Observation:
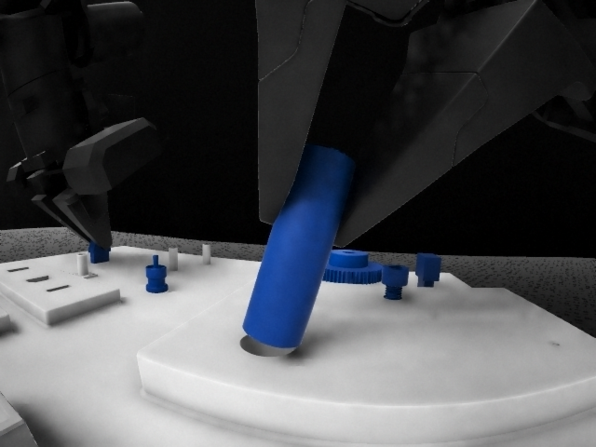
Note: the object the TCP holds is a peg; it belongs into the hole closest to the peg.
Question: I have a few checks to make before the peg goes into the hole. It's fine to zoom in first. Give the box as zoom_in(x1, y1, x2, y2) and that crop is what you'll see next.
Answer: zoom_in(30, 40, 400, 410)
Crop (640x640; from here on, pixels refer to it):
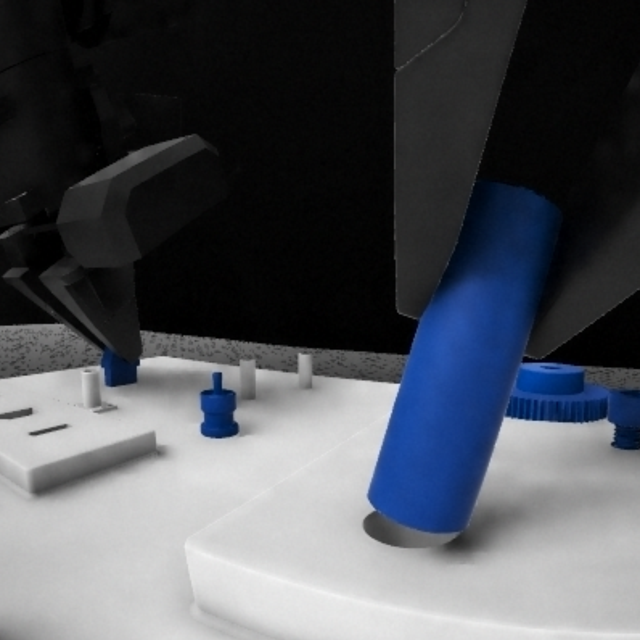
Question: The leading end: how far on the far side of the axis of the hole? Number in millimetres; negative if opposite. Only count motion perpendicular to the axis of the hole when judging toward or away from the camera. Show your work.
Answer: Leading end at [417, 511], hole at [412, 523]
Gap along the axis ≈ 6.4 mm
Pushed straight in, it lands at [416, 547]
Its miss has a component of 23.7 px closer to the camera
Scale that way ≈ 2.82 px/mm
Offset = 23.7 / 2.82 = 8.4 mm
=> -8.4
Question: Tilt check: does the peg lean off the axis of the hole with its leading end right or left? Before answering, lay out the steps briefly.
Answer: Leading end at [417, 511]
30 mm back along its center line: [476, 322]
If it were straight, that would be at [422, 312]
The difference has a component of 55.5 px right
At about 6.96 px/mm, that's 55.5 / 6.96 = 8.0 mm
Its tail end leans asin(8.0 / 30) = 15° that way, so its leading end points left
=> Left
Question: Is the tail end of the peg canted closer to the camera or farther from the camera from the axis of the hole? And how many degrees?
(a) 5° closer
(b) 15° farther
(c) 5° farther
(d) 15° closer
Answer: c
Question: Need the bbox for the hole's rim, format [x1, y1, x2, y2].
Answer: [363, 503, 461, 547]
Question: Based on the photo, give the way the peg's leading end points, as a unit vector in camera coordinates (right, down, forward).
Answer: [-0.30, 0.95, -0.07]
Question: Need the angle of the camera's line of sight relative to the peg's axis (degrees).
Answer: 71
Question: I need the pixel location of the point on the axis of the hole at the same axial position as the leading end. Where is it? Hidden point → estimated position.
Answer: [412, 490]
